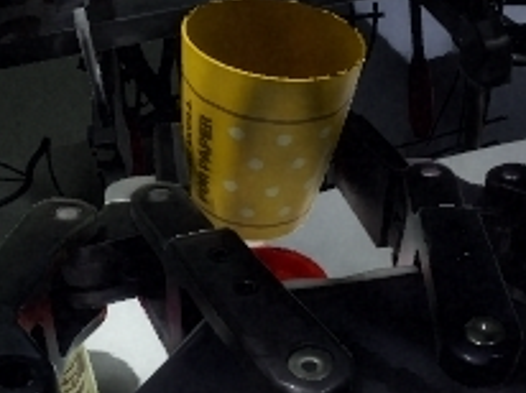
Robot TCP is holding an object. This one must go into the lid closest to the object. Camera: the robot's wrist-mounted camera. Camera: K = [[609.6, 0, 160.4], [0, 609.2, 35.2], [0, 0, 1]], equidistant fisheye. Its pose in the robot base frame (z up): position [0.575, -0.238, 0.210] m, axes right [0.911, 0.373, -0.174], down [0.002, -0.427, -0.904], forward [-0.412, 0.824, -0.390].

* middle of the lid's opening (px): (255, 298)
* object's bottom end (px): (248, 200)
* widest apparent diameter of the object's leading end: 125 px
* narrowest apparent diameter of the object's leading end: 82 px
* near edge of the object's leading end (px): (253, 245)
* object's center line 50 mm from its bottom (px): (273, 51)
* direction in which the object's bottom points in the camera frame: [-0.05, 0.89, 0.45]
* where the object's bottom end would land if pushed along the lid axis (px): (258, 285)
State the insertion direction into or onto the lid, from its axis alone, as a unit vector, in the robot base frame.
[0.00, 0.00, -1.00]
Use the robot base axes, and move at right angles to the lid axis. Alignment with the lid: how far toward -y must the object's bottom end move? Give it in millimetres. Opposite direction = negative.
6.1
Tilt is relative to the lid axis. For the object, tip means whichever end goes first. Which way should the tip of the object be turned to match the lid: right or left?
Right
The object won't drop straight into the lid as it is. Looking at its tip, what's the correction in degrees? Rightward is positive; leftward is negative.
+13°
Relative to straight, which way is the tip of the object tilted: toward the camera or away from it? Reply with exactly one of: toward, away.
away
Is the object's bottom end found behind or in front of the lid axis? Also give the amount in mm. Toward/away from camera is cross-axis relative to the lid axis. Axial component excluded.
behind, 6.0 mm
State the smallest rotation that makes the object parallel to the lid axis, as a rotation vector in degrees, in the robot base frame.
[2, -13, 0]
